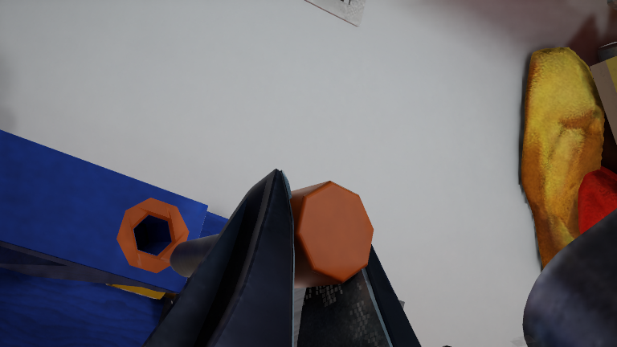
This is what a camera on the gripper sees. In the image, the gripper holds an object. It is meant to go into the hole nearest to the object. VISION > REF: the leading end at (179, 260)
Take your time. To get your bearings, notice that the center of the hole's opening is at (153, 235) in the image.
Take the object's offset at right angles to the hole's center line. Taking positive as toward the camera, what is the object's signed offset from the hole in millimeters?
+2.1 mm
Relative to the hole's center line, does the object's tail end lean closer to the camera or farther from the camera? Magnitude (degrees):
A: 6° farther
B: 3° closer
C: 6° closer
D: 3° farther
A
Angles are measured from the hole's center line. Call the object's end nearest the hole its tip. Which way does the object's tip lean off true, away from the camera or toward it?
Toward
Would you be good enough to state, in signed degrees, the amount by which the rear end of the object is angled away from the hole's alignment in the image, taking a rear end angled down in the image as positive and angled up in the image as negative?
-5°
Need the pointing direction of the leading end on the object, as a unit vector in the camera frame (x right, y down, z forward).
[-0.61, 0.18, 0.77]
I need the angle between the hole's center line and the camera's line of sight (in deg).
20°
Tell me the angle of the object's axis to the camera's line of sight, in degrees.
28°
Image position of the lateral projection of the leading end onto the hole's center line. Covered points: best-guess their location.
(186, 232)
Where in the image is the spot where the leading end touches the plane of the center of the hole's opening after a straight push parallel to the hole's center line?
(147, 260)
